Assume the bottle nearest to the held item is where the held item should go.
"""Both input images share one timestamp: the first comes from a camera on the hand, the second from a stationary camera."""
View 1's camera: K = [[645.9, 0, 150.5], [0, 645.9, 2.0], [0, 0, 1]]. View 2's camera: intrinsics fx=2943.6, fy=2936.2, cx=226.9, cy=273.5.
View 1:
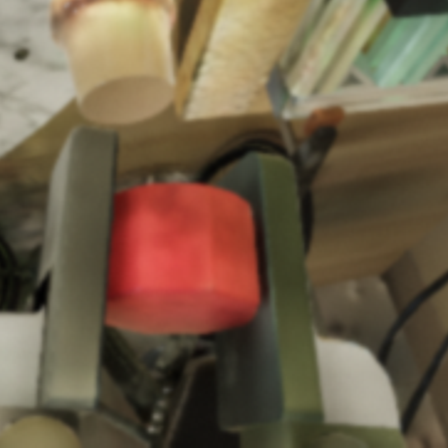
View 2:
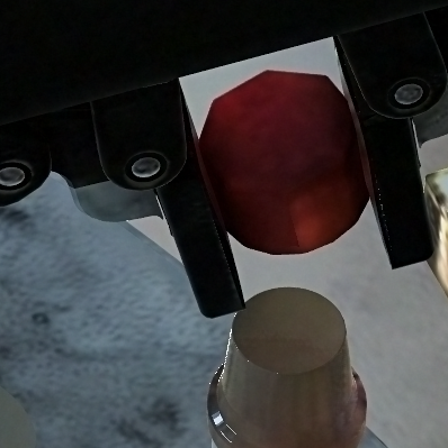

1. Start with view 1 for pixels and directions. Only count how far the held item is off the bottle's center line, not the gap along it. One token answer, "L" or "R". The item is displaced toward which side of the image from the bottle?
R
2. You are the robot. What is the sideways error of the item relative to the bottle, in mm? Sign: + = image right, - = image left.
+3.9 mm
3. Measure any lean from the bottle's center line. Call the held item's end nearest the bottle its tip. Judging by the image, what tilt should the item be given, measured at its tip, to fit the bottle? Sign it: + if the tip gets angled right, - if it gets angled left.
-11°
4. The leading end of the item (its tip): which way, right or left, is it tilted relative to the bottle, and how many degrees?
Right, 11°
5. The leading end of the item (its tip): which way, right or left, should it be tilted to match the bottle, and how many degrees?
Left, 11°
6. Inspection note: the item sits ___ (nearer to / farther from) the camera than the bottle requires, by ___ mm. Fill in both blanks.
Nearer to, 5.9 mm
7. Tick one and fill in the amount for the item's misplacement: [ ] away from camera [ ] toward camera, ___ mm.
Toward camera, 5.9 mm
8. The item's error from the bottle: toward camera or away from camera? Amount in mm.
Toward camera, 5.9 mm.
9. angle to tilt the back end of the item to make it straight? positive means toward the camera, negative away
-3°
